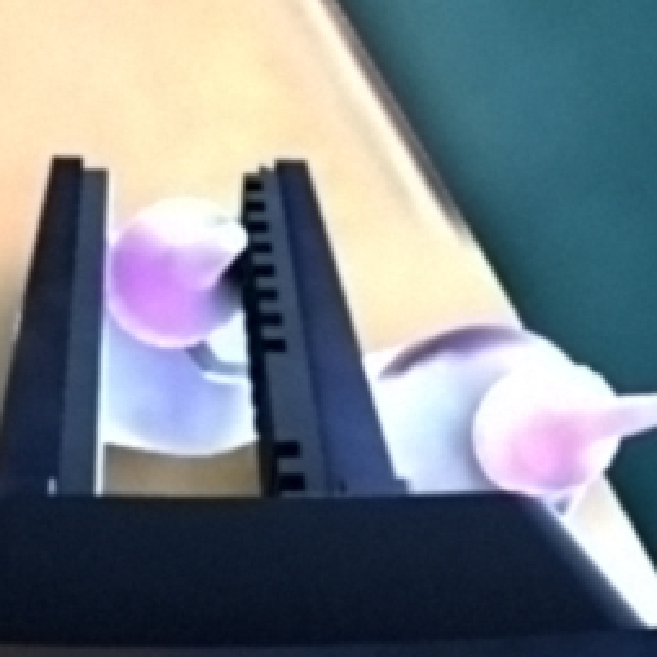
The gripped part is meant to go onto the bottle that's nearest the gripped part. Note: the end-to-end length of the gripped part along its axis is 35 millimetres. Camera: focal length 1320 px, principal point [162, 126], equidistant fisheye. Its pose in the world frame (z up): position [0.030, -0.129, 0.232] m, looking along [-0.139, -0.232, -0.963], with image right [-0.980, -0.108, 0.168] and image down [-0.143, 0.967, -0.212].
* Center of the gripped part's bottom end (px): [168, 279]
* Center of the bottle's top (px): [238, 324]
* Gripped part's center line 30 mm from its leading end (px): [217, 244]
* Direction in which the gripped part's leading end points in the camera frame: [-0.16, 0.23, 0.96]
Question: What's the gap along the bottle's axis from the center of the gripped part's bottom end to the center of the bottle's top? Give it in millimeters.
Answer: Hard to tell from nearly end-on: roughly 0 to 4 mm. A side view would help.
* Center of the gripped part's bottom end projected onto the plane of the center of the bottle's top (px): [168, 279]
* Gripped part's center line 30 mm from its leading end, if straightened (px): [221, 248]
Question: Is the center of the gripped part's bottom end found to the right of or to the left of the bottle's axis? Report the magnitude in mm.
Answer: Left, 9 mm
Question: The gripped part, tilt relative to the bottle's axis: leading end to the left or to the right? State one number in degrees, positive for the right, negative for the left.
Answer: 0.7
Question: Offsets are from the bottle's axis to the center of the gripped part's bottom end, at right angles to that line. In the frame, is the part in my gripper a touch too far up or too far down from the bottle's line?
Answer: up
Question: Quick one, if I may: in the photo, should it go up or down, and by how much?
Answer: Down, 5 mm
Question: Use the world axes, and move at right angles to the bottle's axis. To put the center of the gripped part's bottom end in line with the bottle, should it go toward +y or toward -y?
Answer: +y
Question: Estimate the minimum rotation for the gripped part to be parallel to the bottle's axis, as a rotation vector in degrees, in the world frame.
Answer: [-1, -1, 0]
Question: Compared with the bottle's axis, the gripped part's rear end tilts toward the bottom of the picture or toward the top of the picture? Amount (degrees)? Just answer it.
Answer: Up, 0.8°
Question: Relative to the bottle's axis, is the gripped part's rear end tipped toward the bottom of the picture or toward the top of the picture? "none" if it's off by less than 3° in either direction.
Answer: none
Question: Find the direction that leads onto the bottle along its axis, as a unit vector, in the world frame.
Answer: [0.00, 0.00, -1.00]
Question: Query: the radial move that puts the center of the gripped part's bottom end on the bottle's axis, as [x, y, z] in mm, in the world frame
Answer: [-9.2, 4.5, 0.0]
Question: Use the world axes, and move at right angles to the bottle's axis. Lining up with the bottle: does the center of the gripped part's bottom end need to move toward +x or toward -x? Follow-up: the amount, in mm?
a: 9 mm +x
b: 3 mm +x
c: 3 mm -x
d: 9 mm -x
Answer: d
